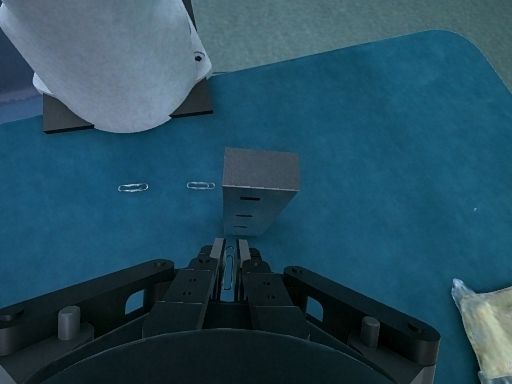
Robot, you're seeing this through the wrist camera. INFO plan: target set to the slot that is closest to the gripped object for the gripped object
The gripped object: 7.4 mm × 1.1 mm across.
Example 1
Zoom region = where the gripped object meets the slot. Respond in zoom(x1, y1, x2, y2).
zoom(160, 180, 290, 310)
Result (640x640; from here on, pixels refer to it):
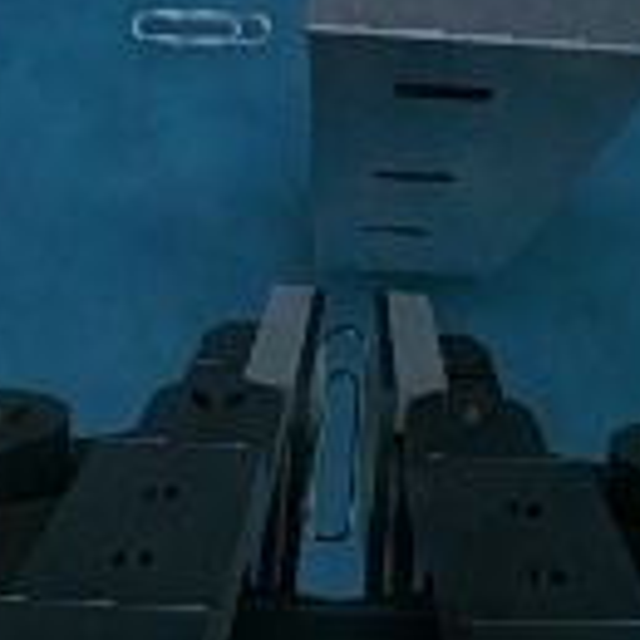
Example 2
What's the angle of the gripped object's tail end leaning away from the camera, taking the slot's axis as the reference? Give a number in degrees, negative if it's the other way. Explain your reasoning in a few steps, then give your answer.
If it were straight, the gripped object would be seen about 84° from end-on
It's seen about 69° from end-on
Its tail end leans 84 - 69 = 15° toward the camera, so its leading end points away from the camera
=> -15
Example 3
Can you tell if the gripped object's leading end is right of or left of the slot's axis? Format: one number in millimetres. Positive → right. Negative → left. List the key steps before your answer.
Leading end at (346,325), slot at (414,176)
Gap along the axis ≈ 20.7 mm
Pushed straight in, it lands at (356,173)
Its miss has a component of 58.3 px left
Scale that way ≈ 7.27 px/mm
Offset = 58.3 / 7.27 = 8.0 mm
=> -8.0
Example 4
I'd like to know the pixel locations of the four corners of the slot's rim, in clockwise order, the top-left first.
(373,170), (458,174), (454,183), (371,178)
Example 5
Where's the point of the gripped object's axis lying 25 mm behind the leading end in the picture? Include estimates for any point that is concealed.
(333,520)
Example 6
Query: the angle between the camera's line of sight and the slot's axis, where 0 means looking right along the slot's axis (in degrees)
77 degrees
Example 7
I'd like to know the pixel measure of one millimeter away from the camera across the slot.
1.6
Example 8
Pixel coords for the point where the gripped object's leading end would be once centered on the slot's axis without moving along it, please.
(407,328)
